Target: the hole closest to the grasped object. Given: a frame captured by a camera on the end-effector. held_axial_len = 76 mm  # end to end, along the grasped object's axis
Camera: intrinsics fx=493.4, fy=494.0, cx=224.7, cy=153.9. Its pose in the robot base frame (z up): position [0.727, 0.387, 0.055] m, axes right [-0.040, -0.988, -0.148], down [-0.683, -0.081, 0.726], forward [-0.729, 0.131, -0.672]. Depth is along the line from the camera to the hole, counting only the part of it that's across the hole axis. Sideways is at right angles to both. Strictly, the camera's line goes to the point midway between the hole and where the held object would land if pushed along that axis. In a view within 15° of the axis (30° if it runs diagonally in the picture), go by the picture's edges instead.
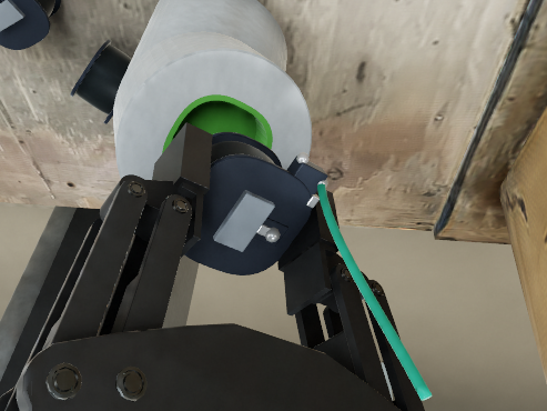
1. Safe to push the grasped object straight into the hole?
Not yet. Tilt the grasped object's back end 4 deg right, pivoting on its leading end. Shift the grasped object 2.2 mm right and 0.9 mm towards the camera. Then slide it straight in.
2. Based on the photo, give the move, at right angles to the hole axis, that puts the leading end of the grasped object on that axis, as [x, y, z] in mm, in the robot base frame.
[1.5, -1.4, -1.3]
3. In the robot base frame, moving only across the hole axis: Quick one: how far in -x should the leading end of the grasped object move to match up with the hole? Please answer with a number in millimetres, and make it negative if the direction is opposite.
-1.5
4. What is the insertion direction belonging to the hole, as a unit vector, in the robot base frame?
[-0.38, 0.37, -0.84]
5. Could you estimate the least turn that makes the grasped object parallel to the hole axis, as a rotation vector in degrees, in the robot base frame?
[3, 3, 0]
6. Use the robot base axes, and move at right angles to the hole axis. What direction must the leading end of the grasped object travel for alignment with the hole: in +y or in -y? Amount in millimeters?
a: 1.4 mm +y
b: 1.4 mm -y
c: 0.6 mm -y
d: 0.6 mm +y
b
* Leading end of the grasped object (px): [228, 181]
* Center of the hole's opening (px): [218, 149]
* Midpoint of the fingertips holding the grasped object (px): [246, 182]
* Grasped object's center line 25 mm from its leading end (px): [246, 227]
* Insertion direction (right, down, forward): [-0.23, -0.38, 0.90]
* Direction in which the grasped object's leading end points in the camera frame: [-0.18, -0.44, 0.88]
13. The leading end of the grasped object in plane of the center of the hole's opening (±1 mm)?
No
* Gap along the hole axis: 21.2 mm
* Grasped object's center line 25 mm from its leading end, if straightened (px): [251, 222]
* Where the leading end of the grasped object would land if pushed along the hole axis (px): [214, 154]
